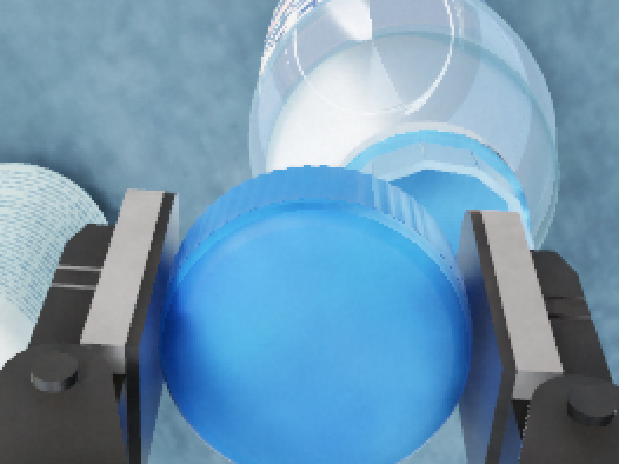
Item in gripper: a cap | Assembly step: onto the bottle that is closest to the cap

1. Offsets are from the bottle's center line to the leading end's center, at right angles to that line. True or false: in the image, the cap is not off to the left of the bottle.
False

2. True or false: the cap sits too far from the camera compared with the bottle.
False

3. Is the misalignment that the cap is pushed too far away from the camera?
No

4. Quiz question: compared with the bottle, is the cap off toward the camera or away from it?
Toward it
